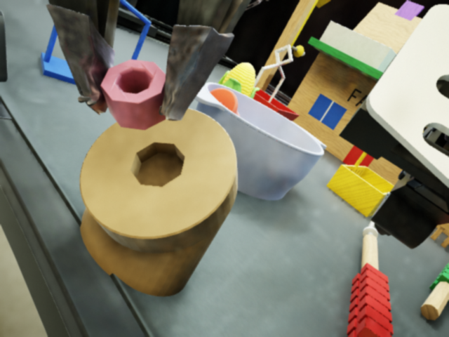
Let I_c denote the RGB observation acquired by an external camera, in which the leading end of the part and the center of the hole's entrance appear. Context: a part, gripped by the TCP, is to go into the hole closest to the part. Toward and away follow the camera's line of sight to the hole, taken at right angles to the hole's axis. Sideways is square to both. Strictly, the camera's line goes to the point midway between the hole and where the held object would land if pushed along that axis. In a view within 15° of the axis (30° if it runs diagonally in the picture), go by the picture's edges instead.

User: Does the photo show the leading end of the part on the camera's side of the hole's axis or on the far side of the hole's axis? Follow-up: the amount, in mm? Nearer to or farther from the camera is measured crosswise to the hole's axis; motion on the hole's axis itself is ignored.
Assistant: 7.4 mm to the far side
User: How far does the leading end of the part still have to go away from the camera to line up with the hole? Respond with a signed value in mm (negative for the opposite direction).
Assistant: -7.4
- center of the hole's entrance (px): (157, 163)
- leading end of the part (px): (141, 107)
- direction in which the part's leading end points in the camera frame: [-0.03, 0.55, 0.83]
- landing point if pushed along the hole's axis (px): (156, 148)
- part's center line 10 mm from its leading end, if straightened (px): (132, 87)
